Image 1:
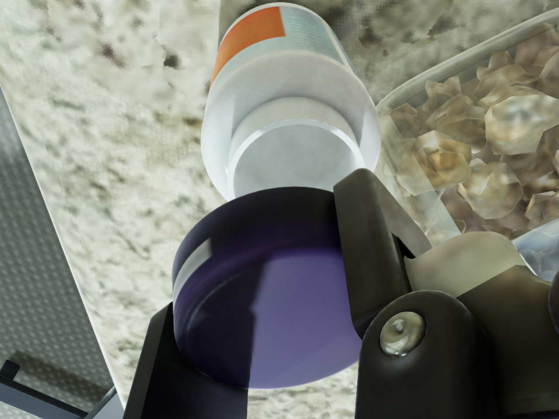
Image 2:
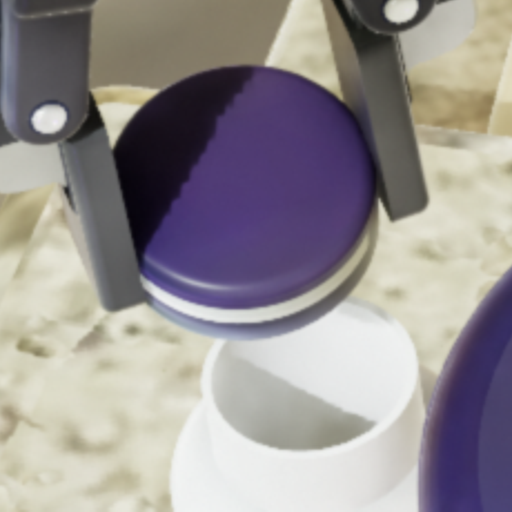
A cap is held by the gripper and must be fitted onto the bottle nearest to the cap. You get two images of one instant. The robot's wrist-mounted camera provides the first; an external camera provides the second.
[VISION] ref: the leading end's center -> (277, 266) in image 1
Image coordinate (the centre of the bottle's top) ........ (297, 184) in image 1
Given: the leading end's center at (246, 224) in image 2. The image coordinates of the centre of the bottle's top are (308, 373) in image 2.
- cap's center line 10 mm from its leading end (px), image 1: (287, 307)
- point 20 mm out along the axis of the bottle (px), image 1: (303, 228)
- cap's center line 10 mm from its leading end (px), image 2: (241, 191)
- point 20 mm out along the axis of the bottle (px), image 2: (293, 288)
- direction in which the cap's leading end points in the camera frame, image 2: [0.08, 0.53, 0.84]
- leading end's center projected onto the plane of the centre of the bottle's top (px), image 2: (273, 366)
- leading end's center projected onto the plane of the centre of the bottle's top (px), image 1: (272, 186)

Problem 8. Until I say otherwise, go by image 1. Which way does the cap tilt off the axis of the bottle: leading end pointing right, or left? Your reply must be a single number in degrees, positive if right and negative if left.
-7

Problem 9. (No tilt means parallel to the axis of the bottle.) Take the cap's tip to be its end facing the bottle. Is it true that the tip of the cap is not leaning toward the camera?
No

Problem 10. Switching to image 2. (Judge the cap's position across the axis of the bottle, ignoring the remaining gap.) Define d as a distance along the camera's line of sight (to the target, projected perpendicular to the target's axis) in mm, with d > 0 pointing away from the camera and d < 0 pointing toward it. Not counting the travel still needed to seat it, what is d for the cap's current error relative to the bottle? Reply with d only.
3

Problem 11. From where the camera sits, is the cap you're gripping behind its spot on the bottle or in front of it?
Behind
